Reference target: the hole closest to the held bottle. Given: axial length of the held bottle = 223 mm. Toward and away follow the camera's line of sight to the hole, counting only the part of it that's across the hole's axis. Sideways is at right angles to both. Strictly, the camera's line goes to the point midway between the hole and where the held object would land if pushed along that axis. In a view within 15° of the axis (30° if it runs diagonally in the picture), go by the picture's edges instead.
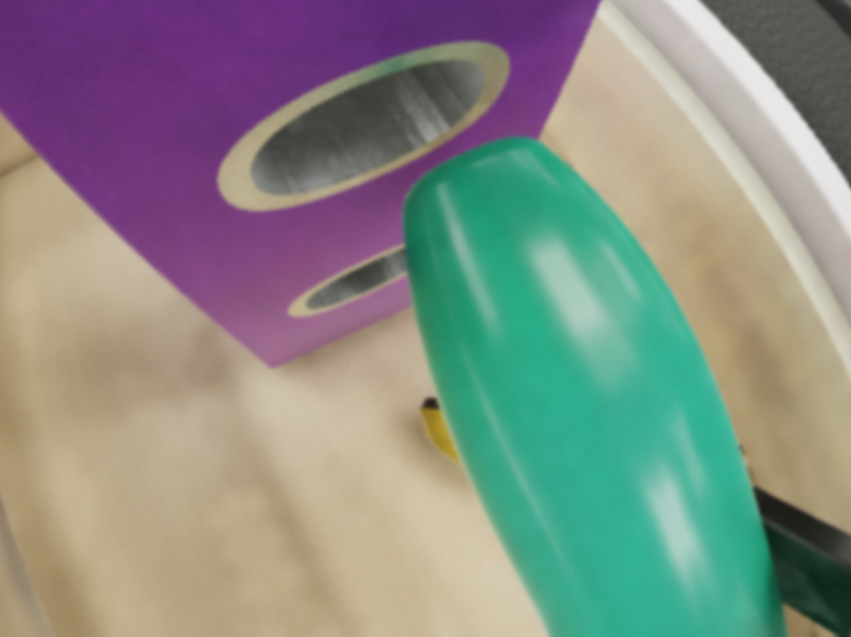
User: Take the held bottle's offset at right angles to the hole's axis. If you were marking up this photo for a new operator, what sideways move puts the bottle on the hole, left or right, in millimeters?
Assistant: Left, 10 mm

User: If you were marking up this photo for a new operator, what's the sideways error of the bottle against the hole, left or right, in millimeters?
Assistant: Right, 10 mm

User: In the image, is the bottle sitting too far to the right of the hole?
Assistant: Yes

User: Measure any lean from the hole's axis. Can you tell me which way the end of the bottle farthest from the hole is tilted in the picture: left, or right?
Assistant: Left

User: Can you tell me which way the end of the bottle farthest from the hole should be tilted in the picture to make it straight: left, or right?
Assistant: Right

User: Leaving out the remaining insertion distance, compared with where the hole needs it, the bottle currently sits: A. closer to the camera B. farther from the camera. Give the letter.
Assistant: B

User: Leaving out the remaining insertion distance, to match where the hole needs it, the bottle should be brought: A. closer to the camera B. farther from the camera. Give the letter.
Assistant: A

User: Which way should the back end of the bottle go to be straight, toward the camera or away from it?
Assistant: Toward the camera, by 9°.

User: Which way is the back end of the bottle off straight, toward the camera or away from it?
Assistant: Away from the camera, by 9°.
